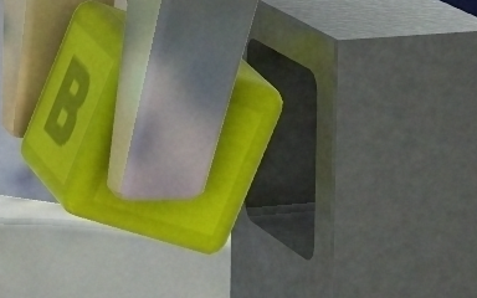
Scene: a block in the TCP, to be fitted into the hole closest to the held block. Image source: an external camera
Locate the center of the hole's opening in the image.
[279, 147]

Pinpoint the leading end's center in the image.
[228, 151]

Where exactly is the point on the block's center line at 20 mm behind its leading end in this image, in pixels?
[136, 122]

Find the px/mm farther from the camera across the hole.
1.9

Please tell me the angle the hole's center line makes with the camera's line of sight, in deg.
69

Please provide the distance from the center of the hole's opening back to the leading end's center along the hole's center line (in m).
0.0106

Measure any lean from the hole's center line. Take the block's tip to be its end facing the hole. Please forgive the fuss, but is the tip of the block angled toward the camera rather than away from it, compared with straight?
No

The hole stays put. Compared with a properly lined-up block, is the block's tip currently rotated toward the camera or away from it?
The tip is rotated 7° away from the camera.

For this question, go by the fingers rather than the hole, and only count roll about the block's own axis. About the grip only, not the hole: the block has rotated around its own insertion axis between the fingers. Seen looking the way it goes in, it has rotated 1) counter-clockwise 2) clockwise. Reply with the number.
2

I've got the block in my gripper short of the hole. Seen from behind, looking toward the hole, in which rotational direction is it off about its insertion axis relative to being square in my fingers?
Clockwise

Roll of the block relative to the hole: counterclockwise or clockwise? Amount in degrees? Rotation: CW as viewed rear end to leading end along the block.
6° clockwise

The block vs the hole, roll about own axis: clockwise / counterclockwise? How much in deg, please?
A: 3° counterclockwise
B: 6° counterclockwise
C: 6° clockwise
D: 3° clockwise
C

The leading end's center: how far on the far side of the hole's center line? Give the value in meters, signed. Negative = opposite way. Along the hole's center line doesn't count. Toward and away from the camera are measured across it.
0.0000

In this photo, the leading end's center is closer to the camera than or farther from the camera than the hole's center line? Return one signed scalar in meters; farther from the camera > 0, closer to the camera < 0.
0.0000

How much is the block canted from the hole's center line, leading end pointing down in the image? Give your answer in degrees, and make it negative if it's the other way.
20

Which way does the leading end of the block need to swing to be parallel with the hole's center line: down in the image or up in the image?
Up
